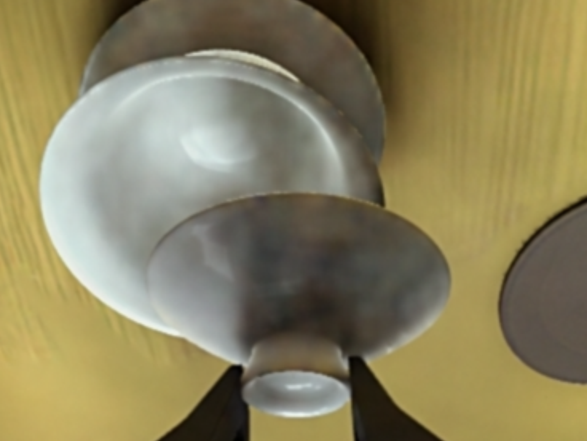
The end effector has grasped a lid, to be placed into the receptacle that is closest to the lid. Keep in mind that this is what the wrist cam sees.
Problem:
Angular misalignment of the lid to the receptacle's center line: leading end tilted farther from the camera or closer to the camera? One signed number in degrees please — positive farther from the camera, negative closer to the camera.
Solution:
-14
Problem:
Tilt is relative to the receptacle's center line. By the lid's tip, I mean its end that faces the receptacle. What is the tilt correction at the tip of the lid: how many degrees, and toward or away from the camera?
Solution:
14° away from the camera
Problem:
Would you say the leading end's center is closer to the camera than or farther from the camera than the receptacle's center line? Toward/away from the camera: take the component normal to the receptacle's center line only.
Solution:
farther
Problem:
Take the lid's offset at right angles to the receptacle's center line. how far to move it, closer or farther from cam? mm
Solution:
closer, 8.9 mm
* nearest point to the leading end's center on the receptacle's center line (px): (202, 246)
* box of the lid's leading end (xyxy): [146, 189, 450, 361]
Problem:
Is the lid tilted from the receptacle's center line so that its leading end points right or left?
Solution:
left
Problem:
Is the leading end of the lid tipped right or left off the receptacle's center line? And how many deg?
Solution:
left, 4 deg
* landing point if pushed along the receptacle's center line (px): (300, 259)
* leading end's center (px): (298, 289)
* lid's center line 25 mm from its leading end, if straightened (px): (292, 364)
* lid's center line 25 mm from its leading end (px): (295, 380)
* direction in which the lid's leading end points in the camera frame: [0.04, -0.78, 0.62]
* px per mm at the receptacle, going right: 4.0
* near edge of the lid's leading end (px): (325, 190)
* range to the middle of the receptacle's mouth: 19.2 cm
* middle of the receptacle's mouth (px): (209, 217)
